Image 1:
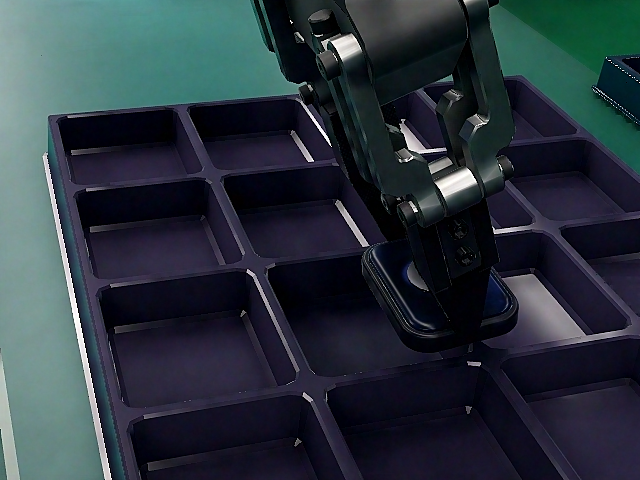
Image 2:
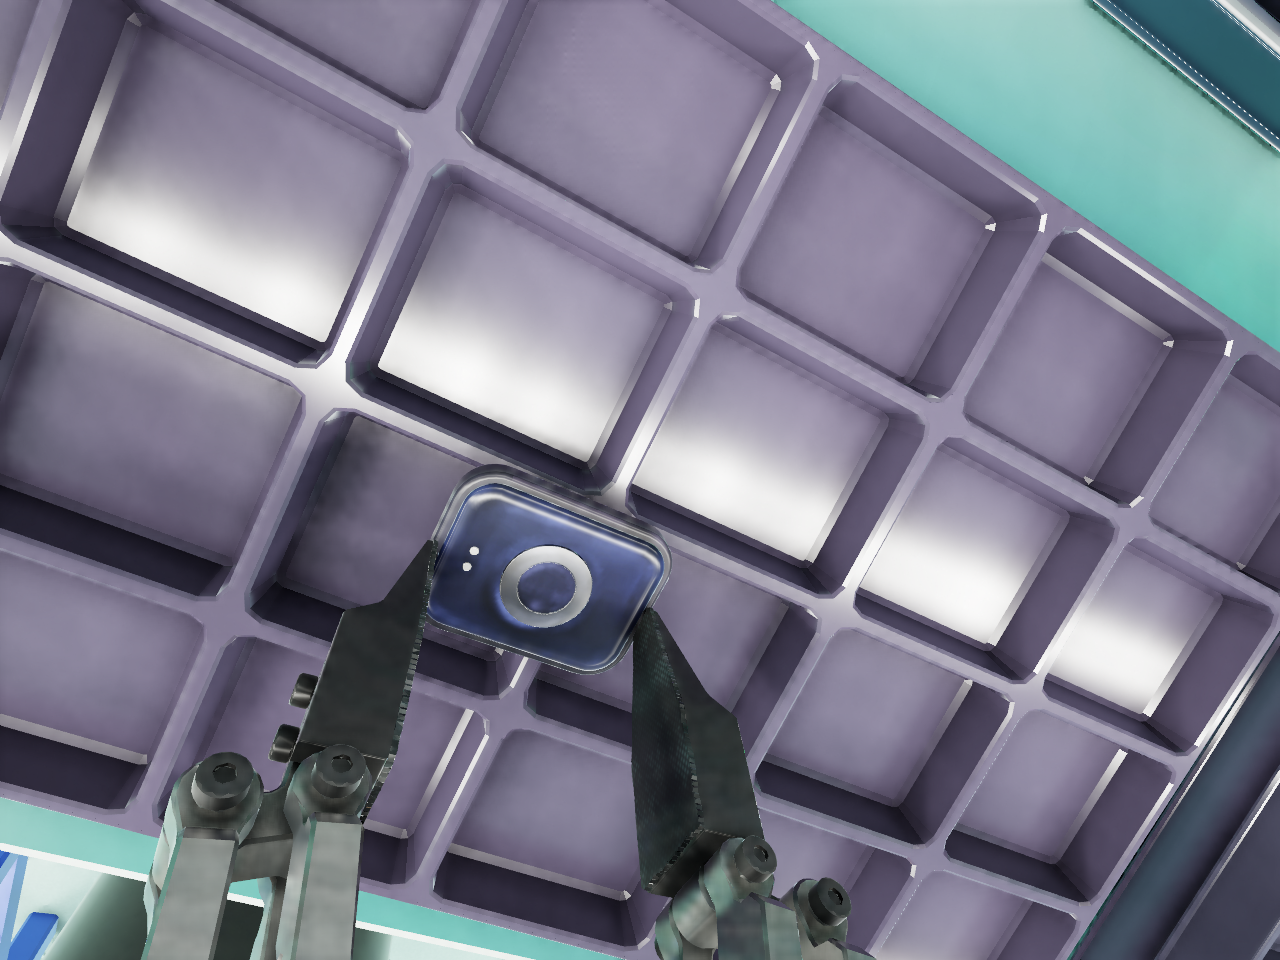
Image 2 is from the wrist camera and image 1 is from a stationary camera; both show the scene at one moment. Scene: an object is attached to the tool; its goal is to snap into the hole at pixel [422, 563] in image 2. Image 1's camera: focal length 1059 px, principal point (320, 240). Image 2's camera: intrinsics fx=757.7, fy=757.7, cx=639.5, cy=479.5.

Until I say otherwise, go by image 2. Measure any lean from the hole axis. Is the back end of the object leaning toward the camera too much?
No

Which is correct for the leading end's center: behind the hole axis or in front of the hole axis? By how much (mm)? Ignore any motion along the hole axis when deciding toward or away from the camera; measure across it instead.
in front, 6.0 mm

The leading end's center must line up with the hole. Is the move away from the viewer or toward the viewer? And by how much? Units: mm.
away, 6.0 mm

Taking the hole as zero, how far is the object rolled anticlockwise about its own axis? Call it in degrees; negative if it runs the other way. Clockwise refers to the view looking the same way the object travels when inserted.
+0.6
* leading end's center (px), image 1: (437, 297)
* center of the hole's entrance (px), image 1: (363, 306)
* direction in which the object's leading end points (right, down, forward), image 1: [0.05, 0.81, 0.59]
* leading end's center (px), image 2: (543, 565)
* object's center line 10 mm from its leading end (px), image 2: (546, 586)
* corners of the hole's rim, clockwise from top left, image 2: (330, 399), (597, 516), (502, 705), (237, 613)
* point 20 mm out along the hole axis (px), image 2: (414, 594)
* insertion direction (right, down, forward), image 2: [-0.19, -0.24, 0.95]
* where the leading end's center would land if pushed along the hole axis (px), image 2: (538, 542)
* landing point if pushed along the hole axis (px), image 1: (432, 339)
